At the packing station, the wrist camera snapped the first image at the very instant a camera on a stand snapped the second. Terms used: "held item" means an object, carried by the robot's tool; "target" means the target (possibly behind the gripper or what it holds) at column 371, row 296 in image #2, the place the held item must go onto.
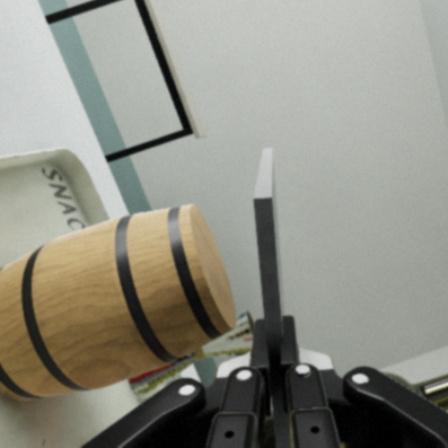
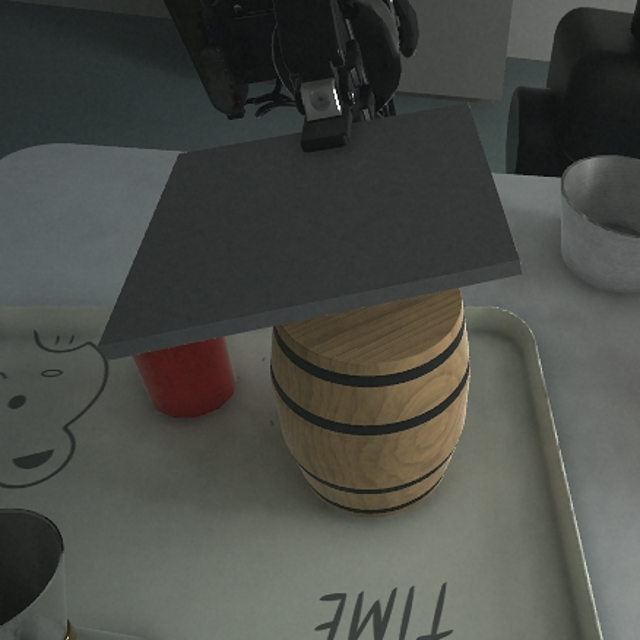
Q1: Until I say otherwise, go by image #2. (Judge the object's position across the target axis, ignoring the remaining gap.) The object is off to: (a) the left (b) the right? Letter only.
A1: a

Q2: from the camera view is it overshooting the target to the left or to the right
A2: to the left

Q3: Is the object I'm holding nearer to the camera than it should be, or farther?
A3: It's farther than it should be.

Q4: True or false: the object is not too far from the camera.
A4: False

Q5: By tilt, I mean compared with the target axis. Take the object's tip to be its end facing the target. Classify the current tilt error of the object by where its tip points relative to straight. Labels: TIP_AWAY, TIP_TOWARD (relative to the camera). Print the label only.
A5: TIP_TOWARD

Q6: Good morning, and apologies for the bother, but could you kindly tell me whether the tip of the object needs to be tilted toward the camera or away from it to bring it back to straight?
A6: Away

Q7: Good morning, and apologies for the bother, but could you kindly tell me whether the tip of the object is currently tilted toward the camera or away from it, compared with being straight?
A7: Toward

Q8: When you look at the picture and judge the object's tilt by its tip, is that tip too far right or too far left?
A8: The tip is too far right.

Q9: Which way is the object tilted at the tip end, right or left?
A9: Right
